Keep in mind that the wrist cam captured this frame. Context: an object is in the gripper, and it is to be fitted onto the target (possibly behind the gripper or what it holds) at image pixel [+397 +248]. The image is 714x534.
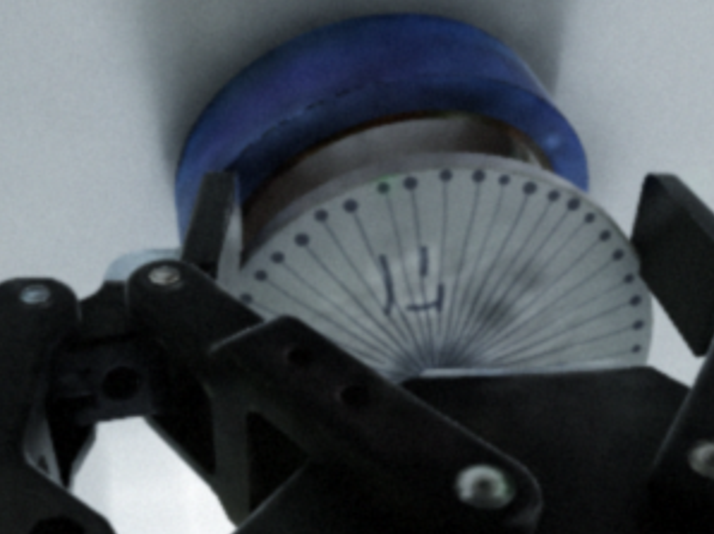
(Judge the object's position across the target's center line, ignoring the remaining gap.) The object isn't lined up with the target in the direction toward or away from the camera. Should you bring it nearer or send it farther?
Nearer
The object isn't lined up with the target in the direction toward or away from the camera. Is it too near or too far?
Too far
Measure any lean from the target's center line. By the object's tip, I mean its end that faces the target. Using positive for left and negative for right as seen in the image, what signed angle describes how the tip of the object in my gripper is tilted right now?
-4°
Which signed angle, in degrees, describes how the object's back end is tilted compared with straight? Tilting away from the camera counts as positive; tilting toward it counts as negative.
-20°
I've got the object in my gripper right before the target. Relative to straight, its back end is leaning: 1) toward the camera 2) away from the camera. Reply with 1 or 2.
1
